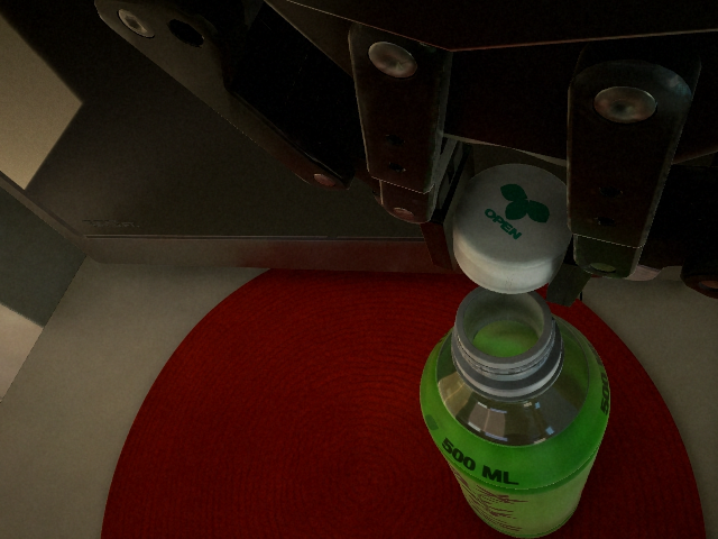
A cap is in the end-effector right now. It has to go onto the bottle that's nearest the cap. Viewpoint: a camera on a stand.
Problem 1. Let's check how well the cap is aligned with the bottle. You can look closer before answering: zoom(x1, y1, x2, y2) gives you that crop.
zoom(360, 100, 690, 430)
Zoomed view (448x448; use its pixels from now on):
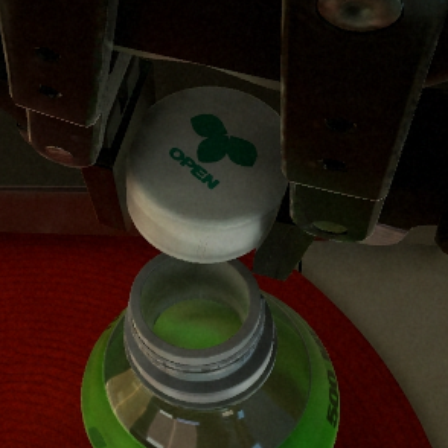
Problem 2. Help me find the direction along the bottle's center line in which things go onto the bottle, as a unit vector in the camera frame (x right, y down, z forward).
[0.27, 0.52, 0.81]
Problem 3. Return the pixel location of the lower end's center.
(202, 195)
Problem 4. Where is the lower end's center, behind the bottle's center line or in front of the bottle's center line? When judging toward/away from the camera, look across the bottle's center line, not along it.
behind
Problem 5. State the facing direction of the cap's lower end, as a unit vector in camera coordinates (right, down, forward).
[0.17, 0.41, 0.90]
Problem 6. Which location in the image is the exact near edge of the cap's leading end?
(207, 265)
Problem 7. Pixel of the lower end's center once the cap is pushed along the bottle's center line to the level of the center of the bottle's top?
(203, 221)
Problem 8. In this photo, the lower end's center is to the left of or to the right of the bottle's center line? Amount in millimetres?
right, 3.3 mm
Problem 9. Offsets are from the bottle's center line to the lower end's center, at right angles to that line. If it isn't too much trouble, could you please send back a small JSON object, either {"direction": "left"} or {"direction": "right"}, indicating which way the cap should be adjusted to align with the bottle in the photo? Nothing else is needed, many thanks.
{"direction": "left"}
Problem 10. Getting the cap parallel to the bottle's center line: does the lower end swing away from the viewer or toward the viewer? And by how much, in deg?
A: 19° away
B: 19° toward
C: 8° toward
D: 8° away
C
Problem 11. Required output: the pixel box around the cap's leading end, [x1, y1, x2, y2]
[126, 131, 281, 265]
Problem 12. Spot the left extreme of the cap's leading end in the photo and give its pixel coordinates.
(125, 199)
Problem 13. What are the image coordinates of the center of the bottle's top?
(193, 298)
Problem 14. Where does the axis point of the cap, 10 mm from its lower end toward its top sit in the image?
(206, 171)
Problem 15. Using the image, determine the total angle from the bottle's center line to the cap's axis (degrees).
10°
